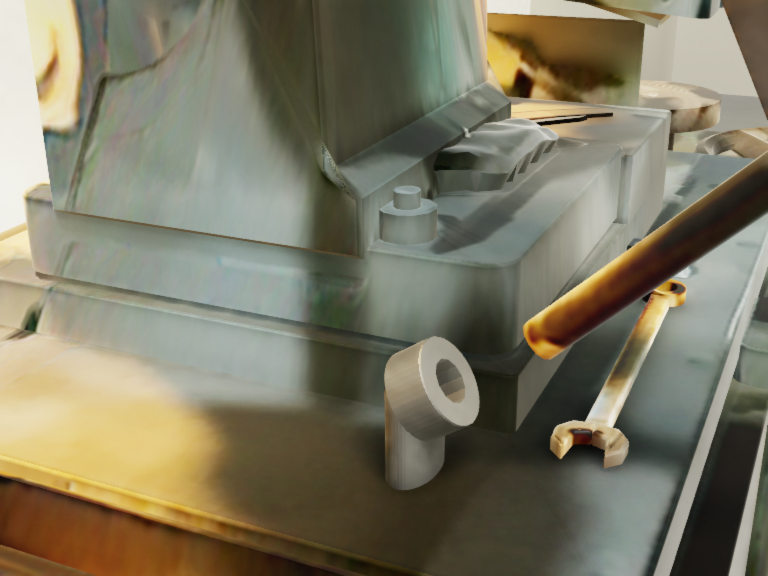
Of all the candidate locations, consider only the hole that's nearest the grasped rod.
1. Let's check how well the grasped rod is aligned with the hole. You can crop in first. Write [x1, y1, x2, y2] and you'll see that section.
[330, 160, 660, 490]
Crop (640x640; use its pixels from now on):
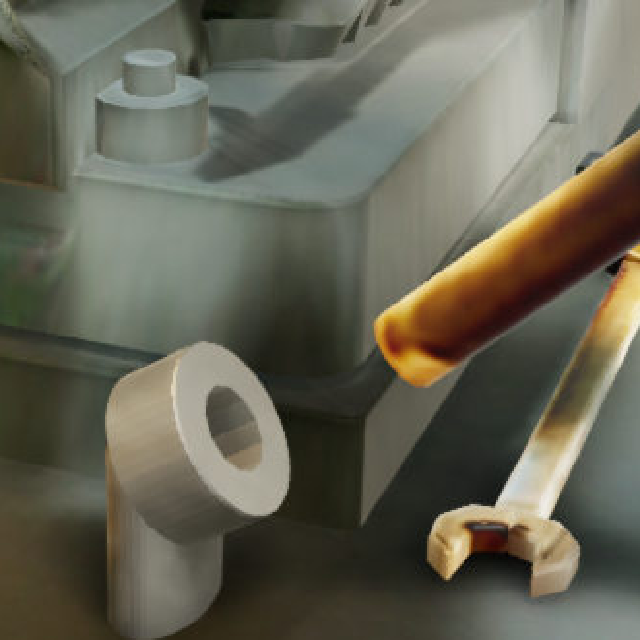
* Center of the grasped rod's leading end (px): x=404, y=350
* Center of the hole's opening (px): x=234, y=428
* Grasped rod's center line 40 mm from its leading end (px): x=613, y=206
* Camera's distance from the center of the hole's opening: 32.4 cm
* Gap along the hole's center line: 33.2 mm
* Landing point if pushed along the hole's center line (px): x=231, y=426
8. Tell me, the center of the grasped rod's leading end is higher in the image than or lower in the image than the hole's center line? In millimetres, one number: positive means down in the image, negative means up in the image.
-0.4
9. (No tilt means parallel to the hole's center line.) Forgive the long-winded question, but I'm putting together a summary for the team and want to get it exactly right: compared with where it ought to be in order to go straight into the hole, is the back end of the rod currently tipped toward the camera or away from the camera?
Toward
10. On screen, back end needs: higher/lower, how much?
Lower, 10°
